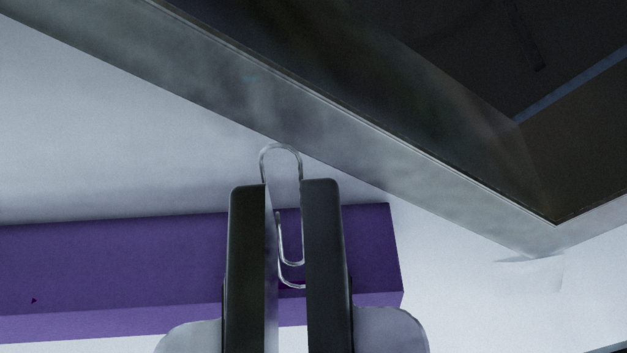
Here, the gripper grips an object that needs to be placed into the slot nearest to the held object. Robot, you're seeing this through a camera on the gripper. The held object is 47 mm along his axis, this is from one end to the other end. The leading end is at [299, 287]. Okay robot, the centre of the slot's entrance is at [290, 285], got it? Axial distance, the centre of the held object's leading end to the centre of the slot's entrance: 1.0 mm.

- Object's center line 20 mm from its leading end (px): [293, 236]
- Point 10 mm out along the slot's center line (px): [287, 267]
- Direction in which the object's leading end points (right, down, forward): [0.04, 0.73, 0.68]
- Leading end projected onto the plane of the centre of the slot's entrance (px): [299, 289]
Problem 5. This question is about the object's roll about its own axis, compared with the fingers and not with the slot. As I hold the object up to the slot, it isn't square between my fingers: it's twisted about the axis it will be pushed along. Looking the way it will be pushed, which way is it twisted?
Clockwise
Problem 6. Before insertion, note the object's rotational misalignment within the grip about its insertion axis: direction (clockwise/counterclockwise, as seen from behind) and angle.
Clockwise, 7°
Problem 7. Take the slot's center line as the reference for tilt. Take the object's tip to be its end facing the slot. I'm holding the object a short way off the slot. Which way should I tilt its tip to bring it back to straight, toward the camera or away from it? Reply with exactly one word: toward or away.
away
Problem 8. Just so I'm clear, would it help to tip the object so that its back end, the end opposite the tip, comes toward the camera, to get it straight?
Yes
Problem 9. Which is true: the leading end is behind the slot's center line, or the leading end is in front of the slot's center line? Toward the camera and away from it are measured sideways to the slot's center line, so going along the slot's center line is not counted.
In front
